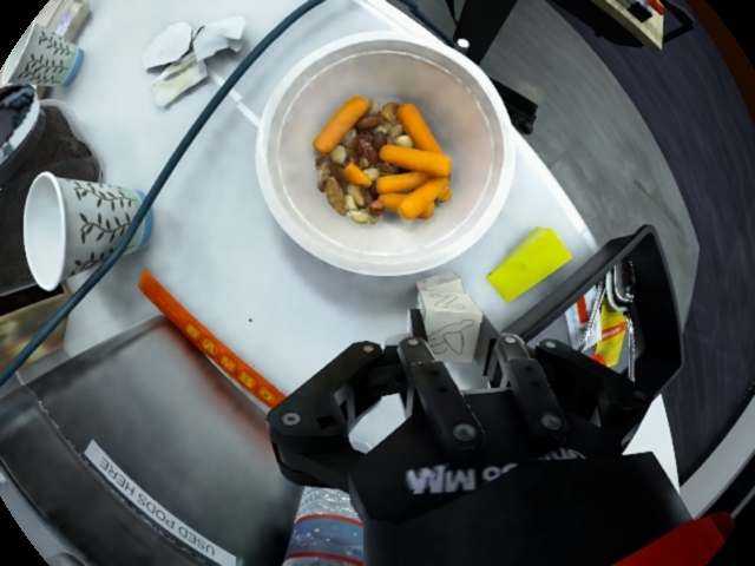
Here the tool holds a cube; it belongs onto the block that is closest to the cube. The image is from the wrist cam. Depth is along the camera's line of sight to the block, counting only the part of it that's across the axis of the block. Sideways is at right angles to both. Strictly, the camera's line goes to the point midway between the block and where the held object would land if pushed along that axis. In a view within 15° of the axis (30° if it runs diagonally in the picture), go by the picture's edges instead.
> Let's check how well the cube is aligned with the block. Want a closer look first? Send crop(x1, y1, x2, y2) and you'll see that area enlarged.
crop(370, 240, 510, 380)
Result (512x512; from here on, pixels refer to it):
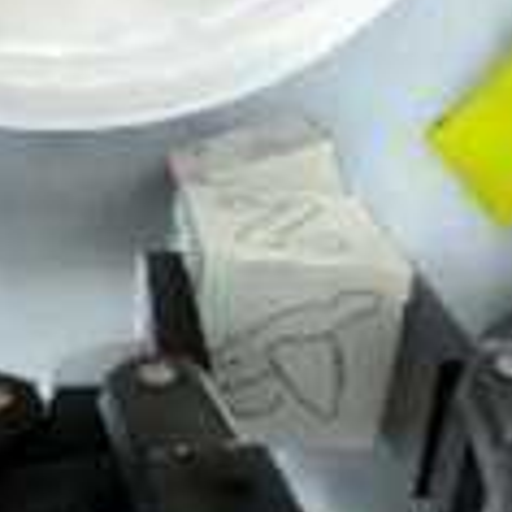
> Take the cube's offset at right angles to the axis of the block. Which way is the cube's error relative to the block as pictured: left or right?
Left
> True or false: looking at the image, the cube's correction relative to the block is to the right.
True
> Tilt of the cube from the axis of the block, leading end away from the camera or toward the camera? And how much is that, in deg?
Toward, 5°
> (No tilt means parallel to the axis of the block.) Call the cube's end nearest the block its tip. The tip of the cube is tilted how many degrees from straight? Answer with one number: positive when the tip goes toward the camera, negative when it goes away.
+5°
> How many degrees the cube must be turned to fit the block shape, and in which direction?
22° counterclockwise
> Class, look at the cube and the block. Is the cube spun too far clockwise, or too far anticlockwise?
clockwise
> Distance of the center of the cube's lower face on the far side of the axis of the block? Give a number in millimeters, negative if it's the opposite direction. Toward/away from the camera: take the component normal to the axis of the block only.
-4.3
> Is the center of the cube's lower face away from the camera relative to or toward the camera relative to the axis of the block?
Toward
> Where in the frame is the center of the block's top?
(276,236)
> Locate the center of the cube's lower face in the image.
(258,275)
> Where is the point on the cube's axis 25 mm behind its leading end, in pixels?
(288,344)
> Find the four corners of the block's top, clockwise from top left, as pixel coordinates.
(175,186), (334,136), (371,283), (218,331)
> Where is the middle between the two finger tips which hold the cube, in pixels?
(267,311)
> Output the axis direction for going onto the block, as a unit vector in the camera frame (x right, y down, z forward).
[0.05, -0.22, 0.97]
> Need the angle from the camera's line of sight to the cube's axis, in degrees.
26°
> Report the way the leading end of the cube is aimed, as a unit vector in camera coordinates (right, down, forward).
[0.02, -0.30, 0.95]
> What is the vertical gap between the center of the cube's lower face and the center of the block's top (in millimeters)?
24.7 mm
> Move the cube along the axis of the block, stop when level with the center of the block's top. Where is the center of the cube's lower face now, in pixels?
(237,232)
